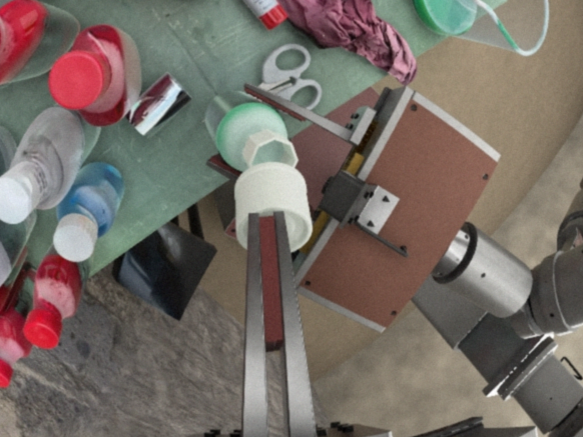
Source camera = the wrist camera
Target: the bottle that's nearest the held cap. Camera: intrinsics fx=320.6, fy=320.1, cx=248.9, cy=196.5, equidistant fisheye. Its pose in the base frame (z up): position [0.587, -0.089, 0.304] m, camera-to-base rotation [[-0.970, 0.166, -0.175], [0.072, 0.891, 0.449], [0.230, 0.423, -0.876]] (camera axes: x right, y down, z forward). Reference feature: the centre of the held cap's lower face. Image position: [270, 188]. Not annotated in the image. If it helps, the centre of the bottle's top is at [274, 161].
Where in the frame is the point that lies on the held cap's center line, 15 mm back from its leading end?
[272, 213]
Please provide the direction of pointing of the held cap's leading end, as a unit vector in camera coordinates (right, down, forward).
[-0.02, -0.69, 0.73]
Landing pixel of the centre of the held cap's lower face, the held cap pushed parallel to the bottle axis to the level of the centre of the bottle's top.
[257, 170]
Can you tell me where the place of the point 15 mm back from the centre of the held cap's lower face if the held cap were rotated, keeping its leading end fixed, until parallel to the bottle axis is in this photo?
[280, 203]
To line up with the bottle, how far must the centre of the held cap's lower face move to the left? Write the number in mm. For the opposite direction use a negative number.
-8.8
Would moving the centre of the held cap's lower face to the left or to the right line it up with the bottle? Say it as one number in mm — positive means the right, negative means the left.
8.8
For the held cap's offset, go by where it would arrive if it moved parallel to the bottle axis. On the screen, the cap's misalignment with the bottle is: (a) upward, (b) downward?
(b) downward
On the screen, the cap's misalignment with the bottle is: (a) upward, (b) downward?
(b) downward
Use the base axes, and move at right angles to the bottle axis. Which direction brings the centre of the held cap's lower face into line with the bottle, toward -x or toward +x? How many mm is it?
-x, 9.1 mm
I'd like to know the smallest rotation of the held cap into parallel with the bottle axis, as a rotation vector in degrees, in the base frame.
[17, -13, 0]
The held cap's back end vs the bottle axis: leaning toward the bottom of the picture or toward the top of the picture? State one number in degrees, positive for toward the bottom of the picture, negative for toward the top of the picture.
18
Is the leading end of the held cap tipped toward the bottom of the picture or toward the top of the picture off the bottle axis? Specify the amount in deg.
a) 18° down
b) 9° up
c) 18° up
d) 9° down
c
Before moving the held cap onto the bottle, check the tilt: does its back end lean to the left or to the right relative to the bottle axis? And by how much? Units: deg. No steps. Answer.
left, 12°
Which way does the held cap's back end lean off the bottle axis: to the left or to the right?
left
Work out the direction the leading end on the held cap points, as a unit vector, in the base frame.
[-0.22, -0.29, -0.93]
